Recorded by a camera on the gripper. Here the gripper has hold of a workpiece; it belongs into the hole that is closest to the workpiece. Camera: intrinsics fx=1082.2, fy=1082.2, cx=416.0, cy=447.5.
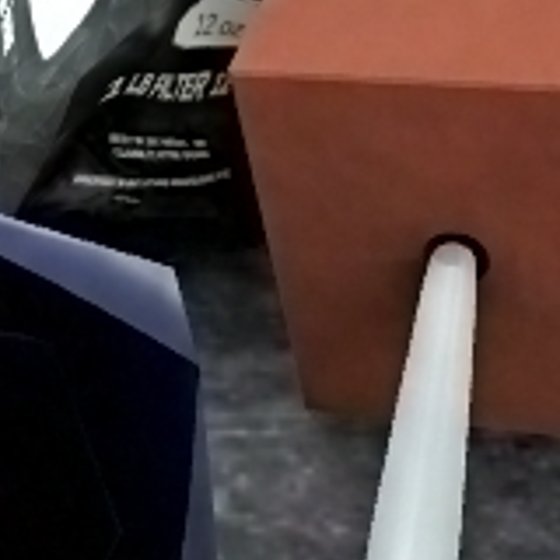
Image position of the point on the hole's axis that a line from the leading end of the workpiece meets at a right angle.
x=455, y=259
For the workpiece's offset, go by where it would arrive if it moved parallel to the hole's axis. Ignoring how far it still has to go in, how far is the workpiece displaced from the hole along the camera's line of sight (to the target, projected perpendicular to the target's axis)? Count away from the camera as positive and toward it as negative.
-1.7 mm
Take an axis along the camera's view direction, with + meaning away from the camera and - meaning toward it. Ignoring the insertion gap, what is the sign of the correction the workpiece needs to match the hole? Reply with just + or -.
+
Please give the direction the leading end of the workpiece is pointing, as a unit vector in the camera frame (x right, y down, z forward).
[0.12, -0.79, 0.60]
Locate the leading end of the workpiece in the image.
x=454, y=252
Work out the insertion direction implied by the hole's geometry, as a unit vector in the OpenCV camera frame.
[0.18, -0.79, 0.59]
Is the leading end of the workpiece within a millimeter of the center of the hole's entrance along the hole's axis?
Yes
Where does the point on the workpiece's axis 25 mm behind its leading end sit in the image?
x=441, y=347
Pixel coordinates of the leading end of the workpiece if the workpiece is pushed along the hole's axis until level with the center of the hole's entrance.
x=454, y=252
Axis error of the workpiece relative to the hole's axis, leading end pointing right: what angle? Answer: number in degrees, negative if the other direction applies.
-3.6
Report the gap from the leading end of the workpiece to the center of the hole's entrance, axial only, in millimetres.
0.2 mm
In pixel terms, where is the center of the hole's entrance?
x=455, y=258
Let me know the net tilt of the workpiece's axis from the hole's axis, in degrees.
3.6 degrees
